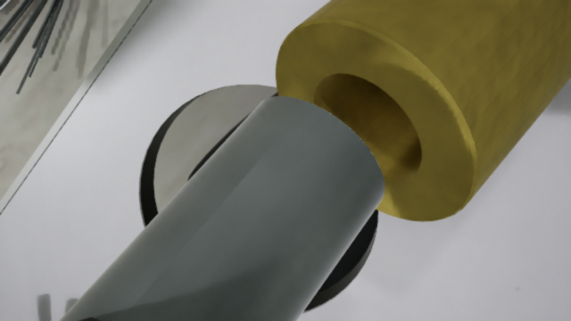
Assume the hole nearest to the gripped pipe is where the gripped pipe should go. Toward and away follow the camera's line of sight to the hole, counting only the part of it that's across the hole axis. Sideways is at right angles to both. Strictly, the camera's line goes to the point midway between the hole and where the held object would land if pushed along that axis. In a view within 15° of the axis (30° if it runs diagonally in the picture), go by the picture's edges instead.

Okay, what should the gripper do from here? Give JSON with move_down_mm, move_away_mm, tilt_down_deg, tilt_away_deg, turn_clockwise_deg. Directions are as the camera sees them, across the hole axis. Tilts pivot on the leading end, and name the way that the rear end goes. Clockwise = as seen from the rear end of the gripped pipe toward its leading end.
{"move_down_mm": 2.2, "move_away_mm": 12.2, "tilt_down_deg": -7, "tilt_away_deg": 0, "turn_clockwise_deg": 0}

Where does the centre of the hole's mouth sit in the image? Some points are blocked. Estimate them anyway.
(365, 129)

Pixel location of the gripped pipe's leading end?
(317, 154)

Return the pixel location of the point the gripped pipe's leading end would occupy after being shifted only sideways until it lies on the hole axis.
(299, 193)

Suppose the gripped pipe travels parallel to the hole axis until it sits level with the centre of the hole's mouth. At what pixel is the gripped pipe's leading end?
(389, 87)
